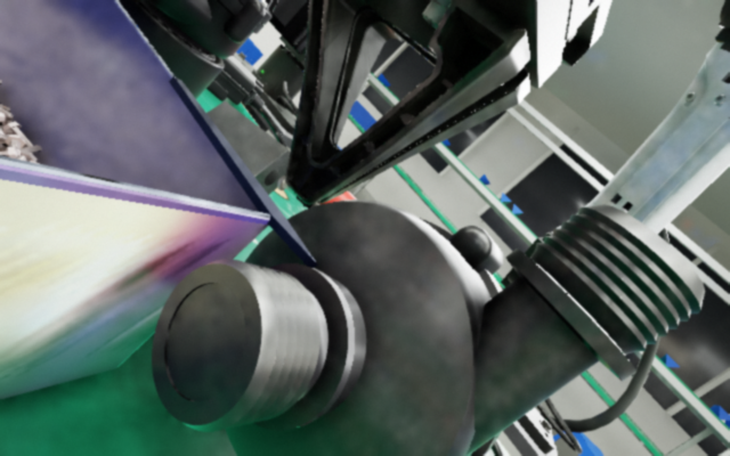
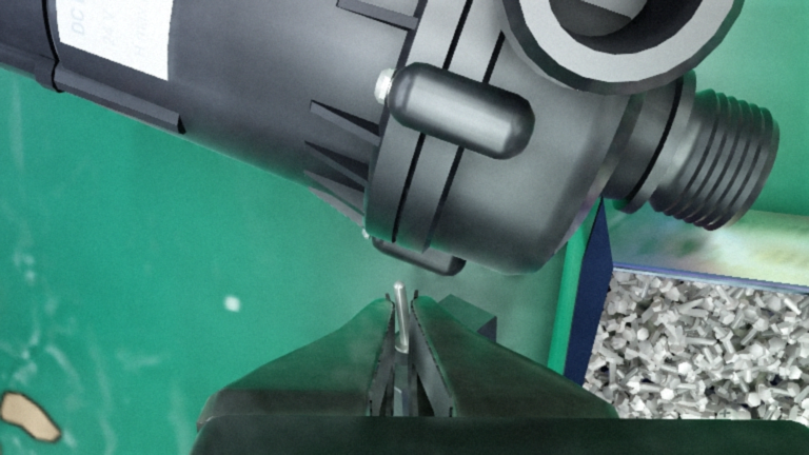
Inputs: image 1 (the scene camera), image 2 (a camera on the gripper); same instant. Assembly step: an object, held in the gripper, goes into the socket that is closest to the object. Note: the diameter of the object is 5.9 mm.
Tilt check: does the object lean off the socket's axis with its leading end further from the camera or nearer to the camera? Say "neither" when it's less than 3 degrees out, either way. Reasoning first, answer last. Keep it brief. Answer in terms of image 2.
If it were straight, the object would be seen about 49° from end-on
It's seen about 48° from end-on
Its back end leans 49 - 48 = 1° nearer to the camera, so its leading end points further from the camera
Final answer: neither
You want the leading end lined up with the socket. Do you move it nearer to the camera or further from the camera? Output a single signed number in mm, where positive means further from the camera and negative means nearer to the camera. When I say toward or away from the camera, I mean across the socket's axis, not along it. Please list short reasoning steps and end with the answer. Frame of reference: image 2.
Image 2: leading end at (408, 348), socket at (406, 356)
Image 1: leading end at (280, 180), socket at (271, 177)
Let g be the gap along the axis, d the offset away from image 2's camera, and s the offset to the right in image 2
s ≈ 0.4 mm
In image 2 it looks 1.8 mm out along the axis: 0.75 g + 0.66 d = 1.8
In image 1 it looks -1.3 mm across the axis (down is positive): 0.92 d + 0.4 s = -1.3
Solving: g = 3.8 mm, d = -1.6 mm
Final answer: 1.6
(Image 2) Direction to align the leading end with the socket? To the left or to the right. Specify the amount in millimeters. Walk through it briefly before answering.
Leading end at (408, 348), socket at (406, 356)
Gap along the axis ≈ 3.8 mm
Pushed straight in, it lands at (408, 360)
Its miss has a component of 1.9 px to the right
Scale that way ≈ 4.17 px/mm
Offset = 1.9 / 4.17 = 0.5 mm
Final answer: 0.5 mm left
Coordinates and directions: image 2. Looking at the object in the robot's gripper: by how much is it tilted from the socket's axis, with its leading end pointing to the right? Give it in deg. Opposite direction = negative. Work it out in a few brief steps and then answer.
Leading end at (408, 348)
20 mm back along its center line: (398, 280)
If it were straight, that would be at (403, 278)
The difference has a component of 5.5 px to the left
At about 4.54 px/mm, that's 5.5 / 4.54 = 1.2 mm
Its back end leans asin(1.2 / 20) = 3° that way, so its leading end points to the right
Final answer: 3
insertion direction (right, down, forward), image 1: [-0.77, -0.60, 0.24]
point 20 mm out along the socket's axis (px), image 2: (402, 288)
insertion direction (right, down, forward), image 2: [0.05, 0.86, 0.51]
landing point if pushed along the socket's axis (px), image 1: (272, 174)
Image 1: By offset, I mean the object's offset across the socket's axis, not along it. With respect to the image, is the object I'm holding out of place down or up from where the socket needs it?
up
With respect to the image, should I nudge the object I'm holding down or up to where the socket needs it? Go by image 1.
down
